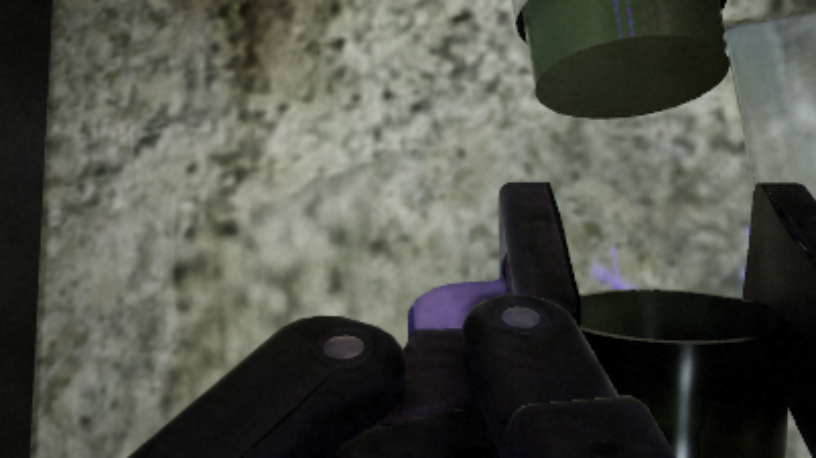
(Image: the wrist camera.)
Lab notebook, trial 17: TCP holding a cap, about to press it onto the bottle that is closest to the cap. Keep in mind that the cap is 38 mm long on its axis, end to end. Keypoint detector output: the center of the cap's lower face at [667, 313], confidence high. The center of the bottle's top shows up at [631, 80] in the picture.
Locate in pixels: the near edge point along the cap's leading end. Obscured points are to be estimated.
[661, 342]
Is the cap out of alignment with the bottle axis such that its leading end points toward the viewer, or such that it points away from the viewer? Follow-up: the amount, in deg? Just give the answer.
toward, 26°
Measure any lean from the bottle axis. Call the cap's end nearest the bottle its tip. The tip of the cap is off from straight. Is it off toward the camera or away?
toward
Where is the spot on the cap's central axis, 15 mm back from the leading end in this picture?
[665, 427]
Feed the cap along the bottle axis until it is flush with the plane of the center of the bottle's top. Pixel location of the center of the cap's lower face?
[630, 81]
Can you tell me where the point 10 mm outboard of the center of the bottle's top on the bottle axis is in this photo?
[642, 146]
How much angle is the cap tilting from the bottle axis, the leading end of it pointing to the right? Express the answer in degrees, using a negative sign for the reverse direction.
10
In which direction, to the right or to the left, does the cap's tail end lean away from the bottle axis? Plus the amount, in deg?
left, 10°
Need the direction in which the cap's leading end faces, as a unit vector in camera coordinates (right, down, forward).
[0.01, -1.00, -0.07]
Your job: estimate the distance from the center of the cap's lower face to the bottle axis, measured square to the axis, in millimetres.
0.3 mm
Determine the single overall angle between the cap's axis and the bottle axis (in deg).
27°
